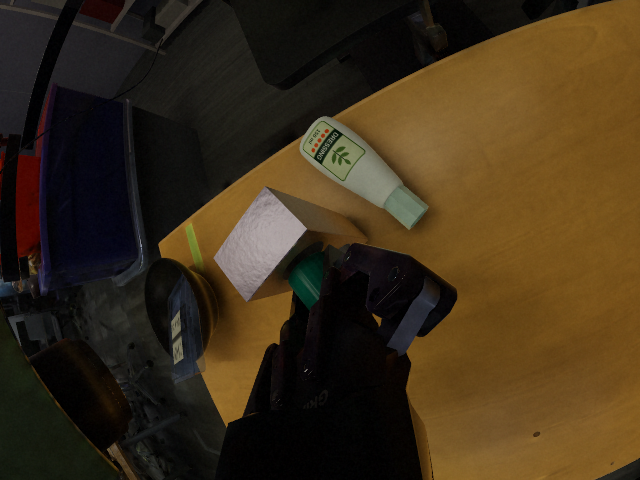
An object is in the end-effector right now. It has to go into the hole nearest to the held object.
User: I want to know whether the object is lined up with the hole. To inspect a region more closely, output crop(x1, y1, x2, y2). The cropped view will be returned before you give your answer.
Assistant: crop(250, 220, 350, 320)
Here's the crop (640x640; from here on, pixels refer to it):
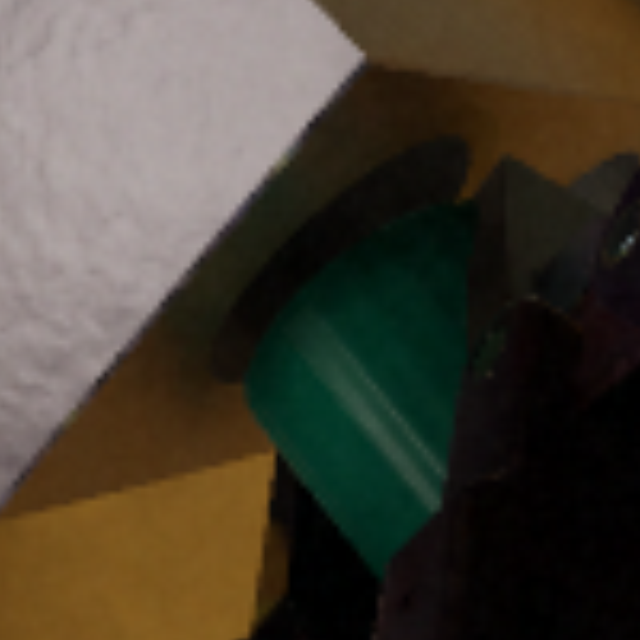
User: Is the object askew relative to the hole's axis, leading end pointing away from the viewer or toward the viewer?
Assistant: away
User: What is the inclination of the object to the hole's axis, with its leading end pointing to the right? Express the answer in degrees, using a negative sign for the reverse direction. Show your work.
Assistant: Leading end at (372, 307)
10 mm back along its center line: (426, 375)
If it were straight, that would be at (434, 373)
The difference has a component of 7.0 px to the left
At about 9.46 px/mm, that's 7.0 / 9.46 = 0.7 mm
Its back end leans asin(0.7 / 10) = 4° that way, so its leading end points to the right
Answer: 4
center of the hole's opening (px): (343, 263)
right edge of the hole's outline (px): (470, 145)
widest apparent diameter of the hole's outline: 347 px
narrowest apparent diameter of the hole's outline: 103 px
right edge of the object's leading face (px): (496, 205)
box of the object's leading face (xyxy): [237, 191, 500, 413]
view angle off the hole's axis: 73°
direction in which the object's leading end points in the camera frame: [-0.59, -0.68, 0.44]
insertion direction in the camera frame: [-0.67, -0.68, 0.31]
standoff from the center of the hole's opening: 5.2 mm
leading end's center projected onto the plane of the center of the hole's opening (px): (340, 273)
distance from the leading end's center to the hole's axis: 2.1 mm
